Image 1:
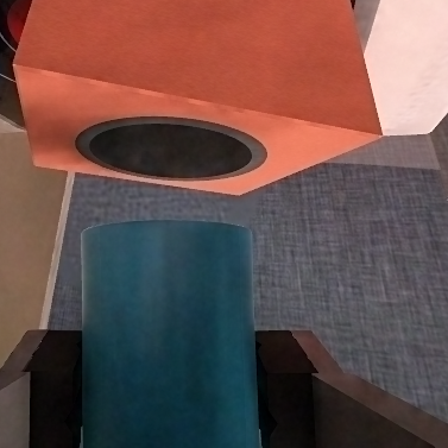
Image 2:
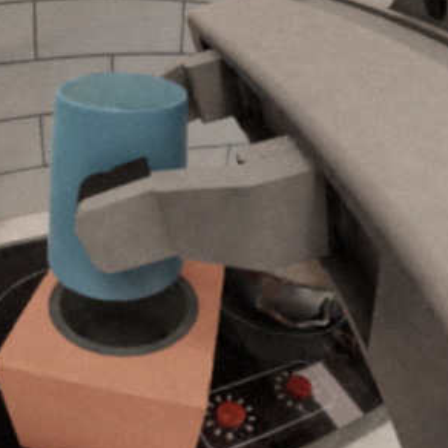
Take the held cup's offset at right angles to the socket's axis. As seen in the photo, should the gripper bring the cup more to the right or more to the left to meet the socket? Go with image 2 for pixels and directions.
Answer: It should bring it more to the right.
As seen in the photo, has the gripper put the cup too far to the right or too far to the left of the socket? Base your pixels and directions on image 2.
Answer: It has put it too far to the left.
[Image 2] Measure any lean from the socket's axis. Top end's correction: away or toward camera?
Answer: away
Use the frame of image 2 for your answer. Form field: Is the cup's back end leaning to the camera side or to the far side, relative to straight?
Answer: The back end leans 5° to the camera side.
